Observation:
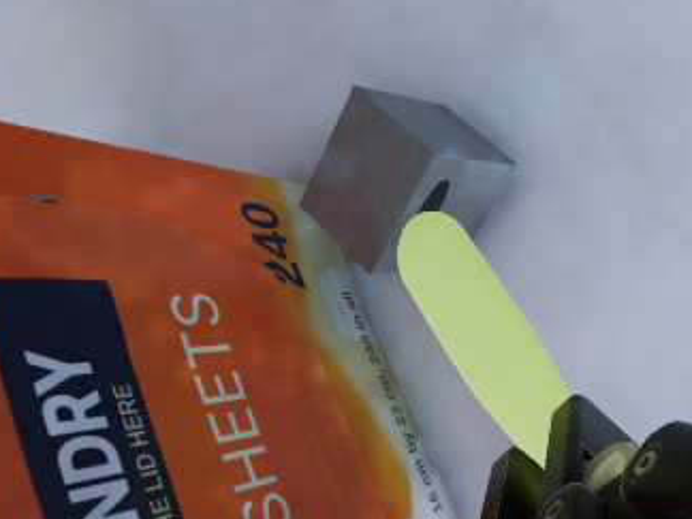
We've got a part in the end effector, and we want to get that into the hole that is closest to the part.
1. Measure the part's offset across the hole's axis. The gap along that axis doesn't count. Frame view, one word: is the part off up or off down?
down
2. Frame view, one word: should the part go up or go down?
up
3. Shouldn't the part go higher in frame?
Yes
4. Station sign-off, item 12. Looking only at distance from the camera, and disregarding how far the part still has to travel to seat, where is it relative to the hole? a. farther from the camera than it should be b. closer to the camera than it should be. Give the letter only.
b
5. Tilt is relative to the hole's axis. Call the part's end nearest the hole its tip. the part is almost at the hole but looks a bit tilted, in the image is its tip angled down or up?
its tip is angled up.
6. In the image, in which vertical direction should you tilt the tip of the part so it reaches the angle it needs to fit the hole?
Down
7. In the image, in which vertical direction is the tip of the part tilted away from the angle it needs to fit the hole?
Up
